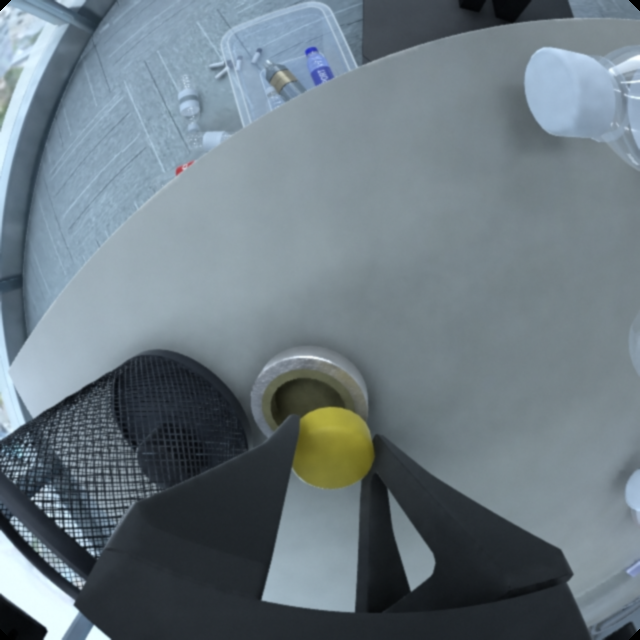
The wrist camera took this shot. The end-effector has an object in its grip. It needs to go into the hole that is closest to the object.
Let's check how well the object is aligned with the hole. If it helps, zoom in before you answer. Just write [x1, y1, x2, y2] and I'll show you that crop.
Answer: [230, 280, 450, 500]
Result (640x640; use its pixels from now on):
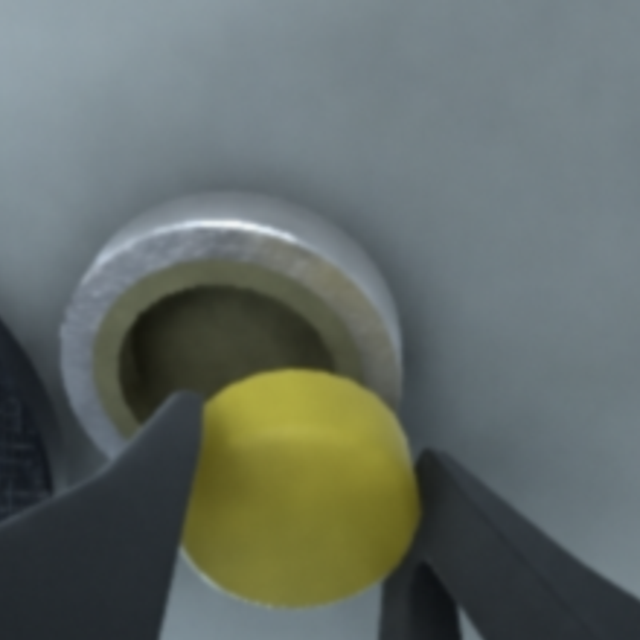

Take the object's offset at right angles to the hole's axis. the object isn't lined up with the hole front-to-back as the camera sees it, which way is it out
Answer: back, away from the camera

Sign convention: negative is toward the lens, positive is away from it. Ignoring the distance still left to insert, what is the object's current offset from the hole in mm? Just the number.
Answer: 3

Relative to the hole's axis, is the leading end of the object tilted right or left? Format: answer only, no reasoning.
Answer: Left

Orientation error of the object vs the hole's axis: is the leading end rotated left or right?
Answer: Left

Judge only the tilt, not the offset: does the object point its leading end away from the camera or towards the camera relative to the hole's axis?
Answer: Away

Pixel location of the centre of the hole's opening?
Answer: (225, 382)

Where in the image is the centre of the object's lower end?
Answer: (294, 468)

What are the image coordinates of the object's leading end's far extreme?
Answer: (275, 552)

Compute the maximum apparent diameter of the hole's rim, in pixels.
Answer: 223 px

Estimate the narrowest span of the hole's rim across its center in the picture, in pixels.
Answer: 181 px

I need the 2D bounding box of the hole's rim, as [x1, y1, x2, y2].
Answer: [117, 284, 337, 469]

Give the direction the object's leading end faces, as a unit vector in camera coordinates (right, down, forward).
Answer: [0.02, -0.22, 0.98]

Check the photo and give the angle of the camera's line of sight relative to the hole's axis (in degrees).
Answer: 34°

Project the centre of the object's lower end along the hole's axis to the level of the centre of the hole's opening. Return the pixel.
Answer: (301, 417)
